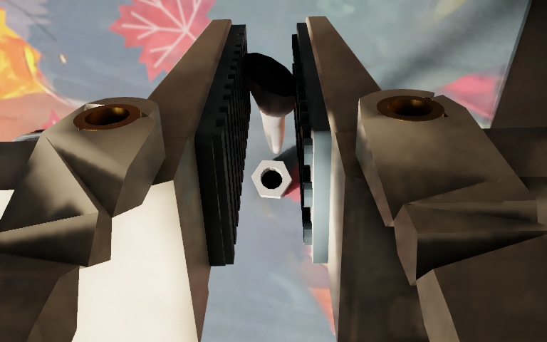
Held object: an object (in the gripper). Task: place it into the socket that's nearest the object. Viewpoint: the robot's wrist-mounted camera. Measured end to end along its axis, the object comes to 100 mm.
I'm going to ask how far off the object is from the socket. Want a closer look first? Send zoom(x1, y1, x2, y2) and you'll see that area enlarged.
zoom(210, 120, 330, 240)
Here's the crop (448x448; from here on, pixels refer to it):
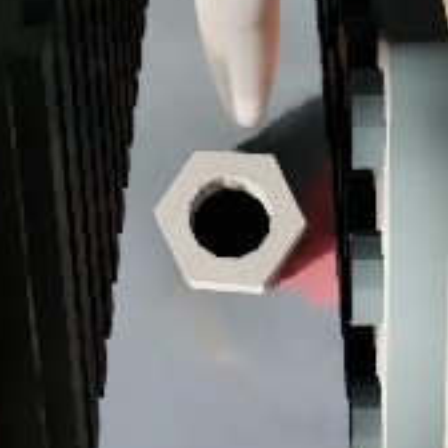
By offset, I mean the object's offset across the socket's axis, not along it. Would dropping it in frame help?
Yes
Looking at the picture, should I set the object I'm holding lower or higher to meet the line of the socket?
lower
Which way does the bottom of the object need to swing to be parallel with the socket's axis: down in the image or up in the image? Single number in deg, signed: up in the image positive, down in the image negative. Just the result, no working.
-0.2
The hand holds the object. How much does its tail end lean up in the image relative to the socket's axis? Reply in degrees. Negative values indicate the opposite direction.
-0.2
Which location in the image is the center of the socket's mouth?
(230,217)
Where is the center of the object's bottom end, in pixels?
(246,108)
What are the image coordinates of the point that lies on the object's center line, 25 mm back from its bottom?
(243,71)
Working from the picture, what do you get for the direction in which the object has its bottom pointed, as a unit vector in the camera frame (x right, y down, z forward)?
[0.02, 0.09, 1.00]
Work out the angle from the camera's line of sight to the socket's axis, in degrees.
4.4
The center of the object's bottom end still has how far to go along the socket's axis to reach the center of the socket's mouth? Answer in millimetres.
Unclear from nearly end-on: probably 4 to 26 mm. A look from the side would help.
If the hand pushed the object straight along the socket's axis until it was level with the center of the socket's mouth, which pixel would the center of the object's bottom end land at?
(247,130)
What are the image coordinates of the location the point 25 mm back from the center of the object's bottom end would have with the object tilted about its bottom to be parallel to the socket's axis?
(245,70)
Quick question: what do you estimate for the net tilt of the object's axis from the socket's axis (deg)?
0.5
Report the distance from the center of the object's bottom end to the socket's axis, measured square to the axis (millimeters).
9.9
